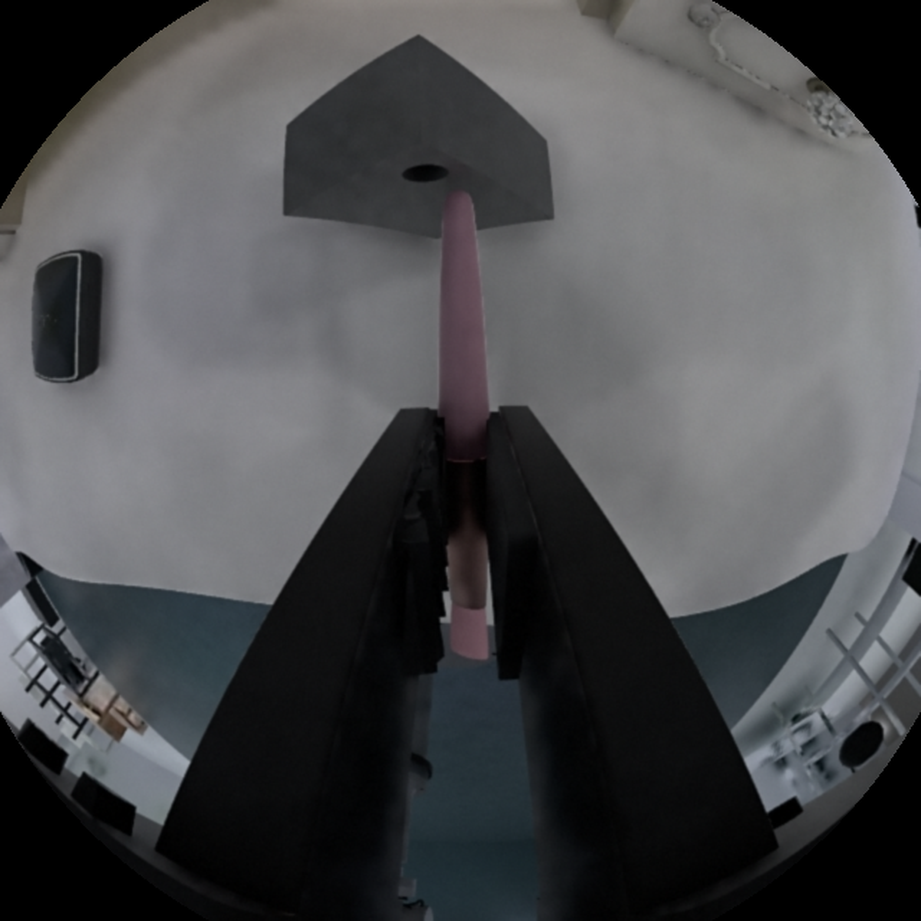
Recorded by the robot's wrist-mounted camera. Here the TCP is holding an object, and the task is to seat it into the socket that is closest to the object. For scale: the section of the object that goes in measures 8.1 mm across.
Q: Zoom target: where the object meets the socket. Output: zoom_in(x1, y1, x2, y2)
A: zoom_in(350, 100, 590, 340)
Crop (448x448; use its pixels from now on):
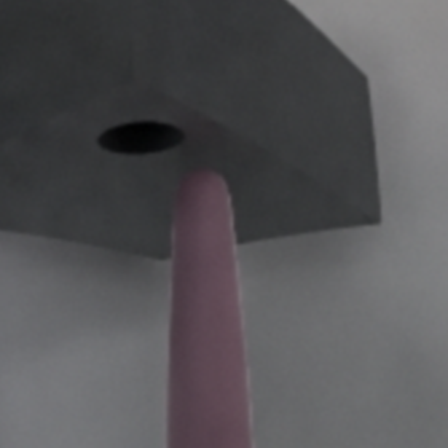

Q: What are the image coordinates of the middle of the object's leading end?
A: (201, 172)

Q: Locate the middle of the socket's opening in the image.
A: (141, 138)

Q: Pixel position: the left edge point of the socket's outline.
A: (97, 142)

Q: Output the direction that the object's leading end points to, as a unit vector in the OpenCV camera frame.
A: [-0.03, -0.93, -0.35]

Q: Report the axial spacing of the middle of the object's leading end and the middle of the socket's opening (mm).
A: 3 mm

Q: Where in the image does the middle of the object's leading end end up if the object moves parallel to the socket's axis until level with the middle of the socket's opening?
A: (200, 149)

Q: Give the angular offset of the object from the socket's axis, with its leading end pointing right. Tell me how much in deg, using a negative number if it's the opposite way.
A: 1

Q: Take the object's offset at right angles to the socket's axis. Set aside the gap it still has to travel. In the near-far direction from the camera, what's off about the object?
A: It's too far from the camera.

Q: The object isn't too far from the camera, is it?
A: Yes, it is.

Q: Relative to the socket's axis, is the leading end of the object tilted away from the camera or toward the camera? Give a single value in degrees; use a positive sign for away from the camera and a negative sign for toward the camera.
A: 1
